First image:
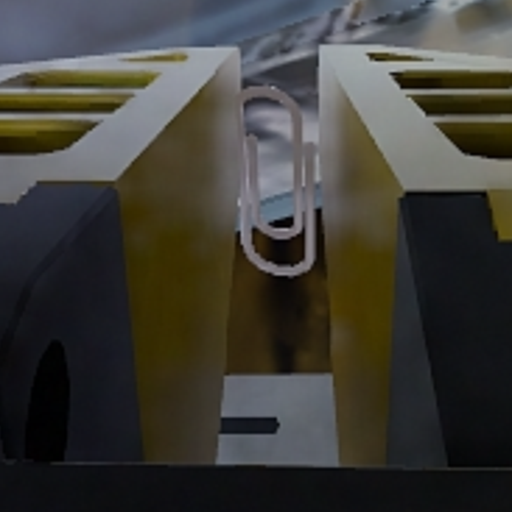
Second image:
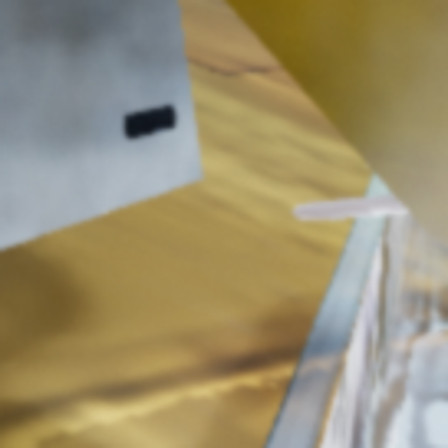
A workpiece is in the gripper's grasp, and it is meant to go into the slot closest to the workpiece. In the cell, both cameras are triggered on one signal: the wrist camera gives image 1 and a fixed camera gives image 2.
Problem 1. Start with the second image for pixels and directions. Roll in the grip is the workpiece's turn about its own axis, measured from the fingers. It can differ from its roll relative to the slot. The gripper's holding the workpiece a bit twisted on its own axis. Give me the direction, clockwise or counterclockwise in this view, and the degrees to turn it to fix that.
Counterclockwise, 14°

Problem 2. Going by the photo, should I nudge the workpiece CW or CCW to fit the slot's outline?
Nudge it 13° CCW.

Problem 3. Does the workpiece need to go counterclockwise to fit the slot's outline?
Yes

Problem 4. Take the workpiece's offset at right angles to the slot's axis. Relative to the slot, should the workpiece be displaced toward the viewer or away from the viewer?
Away from the viewer

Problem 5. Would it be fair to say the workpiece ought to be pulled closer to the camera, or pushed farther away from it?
pushed

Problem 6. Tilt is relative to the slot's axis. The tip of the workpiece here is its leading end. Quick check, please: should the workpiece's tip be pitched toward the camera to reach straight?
Yes

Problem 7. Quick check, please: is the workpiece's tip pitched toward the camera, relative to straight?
No

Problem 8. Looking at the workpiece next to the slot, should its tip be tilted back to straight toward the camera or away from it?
Its tip should be tilted back toward the camera.

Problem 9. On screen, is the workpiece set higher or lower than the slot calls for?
lower

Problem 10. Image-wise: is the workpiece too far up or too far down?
Too far down
